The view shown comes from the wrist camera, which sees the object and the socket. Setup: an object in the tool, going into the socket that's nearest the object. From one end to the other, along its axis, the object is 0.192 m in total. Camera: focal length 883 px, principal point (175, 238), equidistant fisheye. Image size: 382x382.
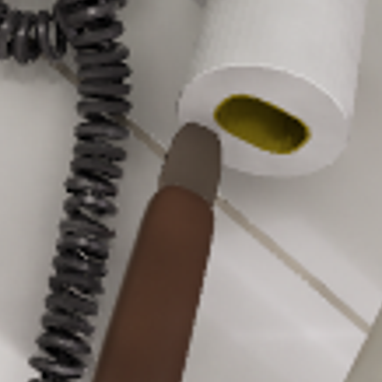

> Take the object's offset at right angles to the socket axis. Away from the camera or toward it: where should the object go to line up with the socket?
Toward it
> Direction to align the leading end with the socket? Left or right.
right
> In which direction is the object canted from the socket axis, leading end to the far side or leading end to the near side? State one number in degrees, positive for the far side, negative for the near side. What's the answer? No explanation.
2
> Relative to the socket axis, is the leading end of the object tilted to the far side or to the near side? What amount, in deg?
2° to the far side
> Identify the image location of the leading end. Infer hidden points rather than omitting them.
(204, 127)
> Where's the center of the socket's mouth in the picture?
(262, 125)
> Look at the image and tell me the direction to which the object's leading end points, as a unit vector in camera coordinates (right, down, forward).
[0.22, -0.82, 0.52]
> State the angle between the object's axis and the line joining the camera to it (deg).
51
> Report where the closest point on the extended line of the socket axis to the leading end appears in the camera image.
(261, 128)
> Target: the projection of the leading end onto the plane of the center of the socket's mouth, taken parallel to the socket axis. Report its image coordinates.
(204, 124)
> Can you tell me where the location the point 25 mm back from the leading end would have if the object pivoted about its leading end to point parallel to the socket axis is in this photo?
(182, 208)
